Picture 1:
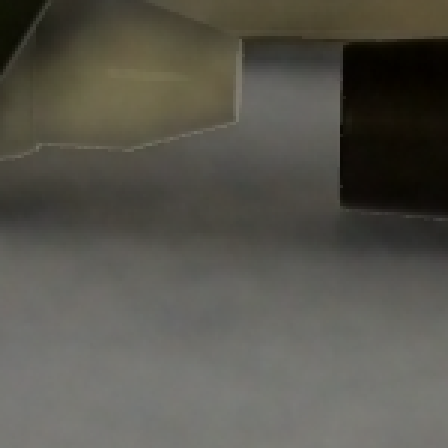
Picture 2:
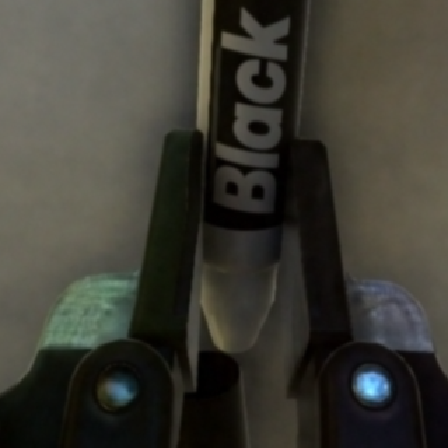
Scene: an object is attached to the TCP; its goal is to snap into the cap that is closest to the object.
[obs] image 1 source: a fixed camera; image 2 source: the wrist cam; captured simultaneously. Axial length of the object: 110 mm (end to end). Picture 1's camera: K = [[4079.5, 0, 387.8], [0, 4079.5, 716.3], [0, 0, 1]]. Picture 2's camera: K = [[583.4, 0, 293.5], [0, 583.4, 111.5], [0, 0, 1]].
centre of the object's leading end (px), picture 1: (238, 80)
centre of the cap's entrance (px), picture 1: (342, 126)
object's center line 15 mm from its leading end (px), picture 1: (80, 71)
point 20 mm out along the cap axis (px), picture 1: (127, 121)
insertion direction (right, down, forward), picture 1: [1.00, 0.02, 0.03]
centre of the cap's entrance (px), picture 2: (203, 374)
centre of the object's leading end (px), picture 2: (234, 339)
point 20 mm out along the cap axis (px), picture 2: (199, 286)
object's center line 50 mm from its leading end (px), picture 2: (250, 92)
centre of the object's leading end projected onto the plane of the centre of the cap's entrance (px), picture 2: (235, 382)
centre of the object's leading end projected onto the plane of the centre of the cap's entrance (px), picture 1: (341, 83)
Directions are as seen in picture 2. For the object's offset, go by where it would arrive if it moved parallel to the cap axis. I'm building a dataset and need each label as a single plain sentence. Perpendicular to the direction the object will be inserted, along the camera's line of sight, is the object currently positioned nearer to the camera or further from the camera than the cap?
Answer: It is positioned nearer to the camera.
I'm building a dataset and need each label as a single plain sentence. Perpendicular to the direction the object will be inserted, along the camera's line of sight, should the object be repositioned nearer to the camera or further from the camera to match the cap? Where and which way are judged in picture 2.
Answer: It should be repositioned further from the camera.
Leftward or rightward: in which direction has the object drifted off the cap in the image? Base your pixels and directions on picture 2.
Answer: Rightward
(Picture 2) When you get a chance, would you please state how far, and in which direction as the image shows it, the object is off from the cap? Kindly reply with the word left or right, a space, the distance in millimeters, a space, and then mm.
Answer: right 6.4 mm
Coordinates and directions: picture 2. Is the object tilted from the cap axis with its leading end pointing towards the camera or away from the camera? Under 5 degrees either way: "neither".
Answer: neither
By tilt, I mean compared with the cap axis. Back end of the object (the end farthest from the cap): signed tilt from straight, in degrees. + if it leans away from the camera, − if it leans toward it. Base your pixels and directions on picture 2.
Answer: -2°
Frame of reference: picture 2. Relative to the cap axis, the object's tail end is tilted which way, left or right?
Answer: right
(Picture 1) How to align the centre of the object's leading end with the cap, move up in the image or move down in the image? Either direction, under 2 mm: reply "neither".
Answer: down
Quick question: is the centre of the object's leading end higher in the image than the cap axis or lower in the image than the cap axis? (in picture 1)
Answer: higher
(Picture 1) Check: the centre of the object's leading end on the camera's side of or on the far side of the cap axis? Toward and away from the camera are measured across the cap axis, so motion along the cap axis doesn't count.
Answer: far side
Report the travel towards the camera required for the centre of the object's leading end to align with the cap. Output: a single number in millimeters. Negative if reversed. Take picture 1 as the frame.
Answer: 6.0
